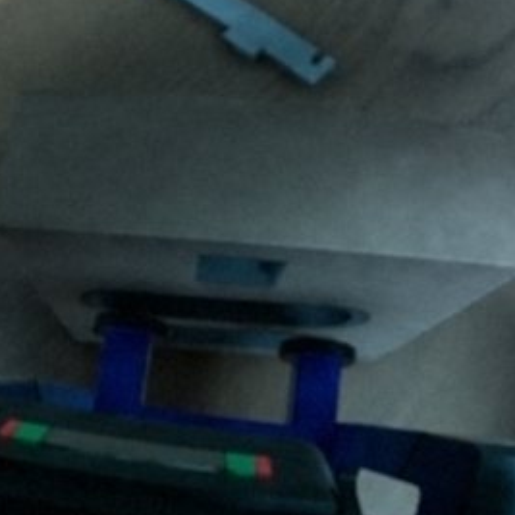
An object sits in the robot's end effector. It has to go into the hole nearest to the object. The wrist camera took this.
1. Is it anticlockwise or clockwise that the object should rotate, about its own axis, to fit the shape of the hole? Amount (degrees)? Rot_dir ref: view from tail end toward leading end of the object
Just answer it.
0.2 degrees clockwise
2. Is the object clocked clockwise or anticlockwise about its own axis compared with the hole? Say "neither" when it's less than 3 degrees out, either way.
neither
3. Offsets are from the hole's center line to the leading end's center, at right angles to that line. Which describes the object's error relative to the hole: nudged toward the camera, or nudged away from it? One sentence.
It's nudged toward the camera.
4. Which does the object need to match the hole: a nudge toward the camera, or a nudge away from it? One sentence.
It needs a nudge away from the camera.
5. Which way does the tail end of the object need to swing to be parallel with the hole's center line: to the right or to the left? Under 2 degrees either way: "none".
Right
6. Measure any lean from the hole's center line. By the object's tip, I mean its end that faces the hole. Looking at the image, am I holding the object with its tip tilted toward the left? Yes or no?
No
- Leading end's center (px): (225, 335)
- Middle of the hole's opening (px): (226, 311)
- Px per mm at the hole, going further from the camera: 0.8
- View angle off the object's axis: 77.2 degrees
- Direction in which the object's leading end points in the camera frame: [0.14, -0.95, 0.29]
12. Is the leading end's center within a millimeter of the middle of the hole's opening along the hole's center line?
No
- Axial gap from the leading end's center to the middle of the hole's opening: 10.1 mm
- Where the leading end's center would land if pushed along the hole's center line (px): (227, 300)
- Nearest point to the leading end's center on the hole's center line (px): (224, 344)
